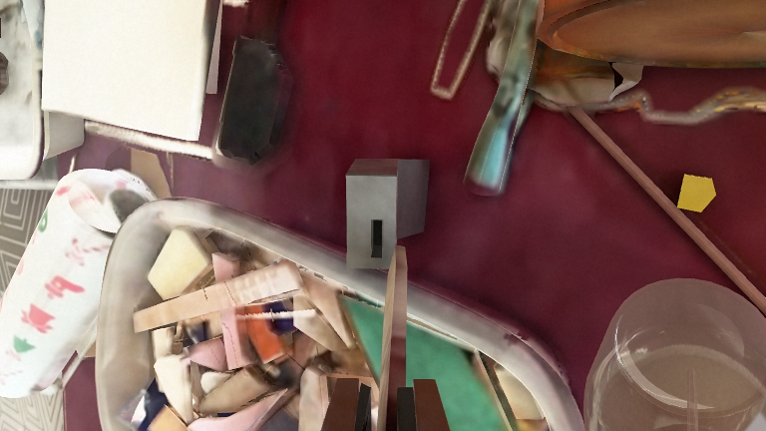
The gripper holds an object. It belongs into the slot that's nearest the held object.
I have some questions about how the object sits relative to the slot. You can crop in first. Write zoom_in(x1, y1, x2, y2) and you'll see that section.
zoom_in(330, 210, 480, 360)
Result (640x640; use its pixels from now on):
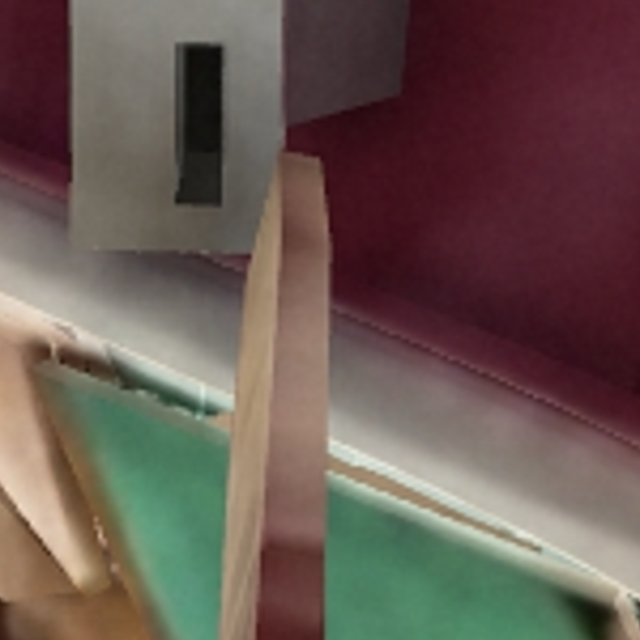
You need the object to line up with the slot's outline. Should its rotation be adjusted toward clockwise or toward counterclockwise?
It should be adjusted toward counterclockwise.
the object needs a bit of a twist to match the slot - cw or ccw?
ccw
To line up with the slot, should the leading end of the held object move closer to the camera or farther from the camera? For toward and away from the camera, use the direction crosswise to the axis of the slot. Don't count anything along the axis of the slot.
Closer
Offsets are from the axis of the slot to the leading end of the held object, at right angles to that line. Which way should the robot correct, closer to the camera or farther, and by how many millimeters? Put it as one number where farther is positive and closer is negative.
-5.6 mm
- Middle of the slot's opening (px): (198, 125)
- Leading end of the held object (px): (283, 218)
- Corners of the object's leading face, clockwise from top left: (279, 147), (320, 157), (286, 287), (245, 277)
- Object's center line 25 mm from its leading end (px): (278, 335)
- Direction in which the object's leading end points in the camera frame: [0.04, -0.27, 0.96]
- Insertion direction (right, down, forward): [0.04, -0.26, 0.97]
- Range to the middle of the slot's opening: 18.9 cm
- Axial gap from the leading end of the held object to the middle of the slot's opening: 6.7 mm
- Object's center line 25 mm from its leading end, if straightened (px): (278, 331)
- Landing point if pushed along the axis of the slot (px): (284, 192)
